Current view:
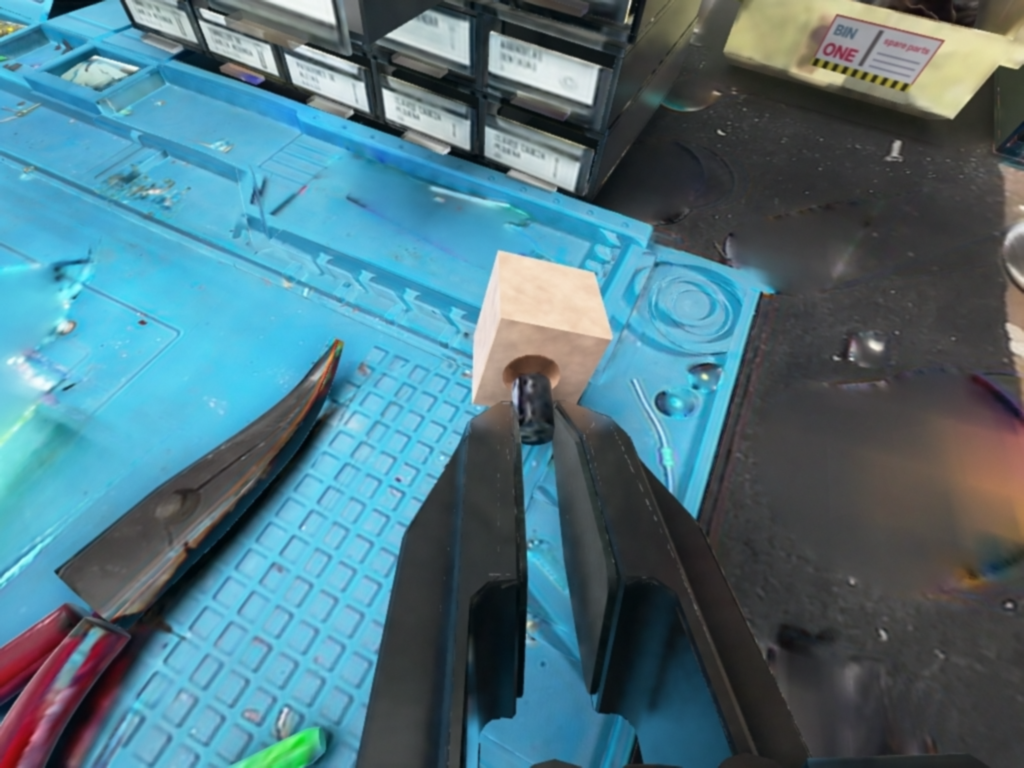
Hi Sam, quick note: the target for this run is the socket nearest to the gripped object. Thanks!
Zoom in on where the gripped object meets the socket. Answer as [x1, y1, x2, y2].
[480, 330, 600, 450]
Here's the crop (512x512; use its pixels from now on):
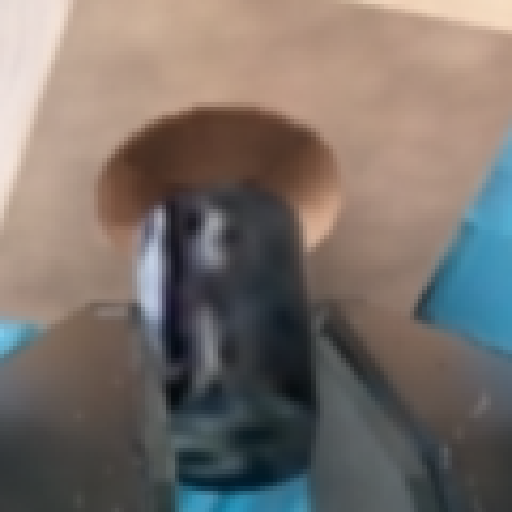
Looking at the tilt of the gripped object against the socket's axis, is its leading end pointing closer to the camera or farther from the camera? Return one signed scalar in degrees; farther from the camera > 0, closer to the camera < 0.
-5
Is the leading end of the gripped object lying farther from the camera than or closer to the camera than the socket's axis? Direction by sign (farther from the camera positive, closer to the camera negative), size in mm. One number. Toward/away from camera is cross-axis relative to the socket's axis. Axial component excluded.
0.0
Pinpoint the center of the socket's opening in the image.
(219, 197)
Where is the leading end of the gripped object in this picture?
(220, 239)
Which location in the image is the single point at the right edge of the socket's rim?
(344, 186)
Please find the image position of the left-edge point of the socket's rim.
(95, 209)
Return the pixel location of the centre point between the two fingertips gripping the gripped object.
(224, 343)
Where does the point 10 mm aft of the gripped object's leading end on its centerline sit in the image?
(233, 402)
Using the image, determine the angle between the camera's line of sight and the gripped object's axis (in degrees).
51°
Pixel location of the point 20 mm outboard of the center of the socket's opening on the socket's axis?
(248, 508)
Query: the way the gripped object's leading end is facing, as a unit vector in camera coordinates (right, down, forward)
[-0.04, -0.77, 0.63]
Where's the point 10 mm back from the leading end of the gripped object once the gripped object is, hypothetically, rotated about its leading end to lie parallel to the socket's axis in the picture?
(233, 390)
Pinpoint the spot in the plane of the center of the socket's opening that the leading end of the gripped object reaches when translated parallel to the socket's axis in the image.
(216, 198)
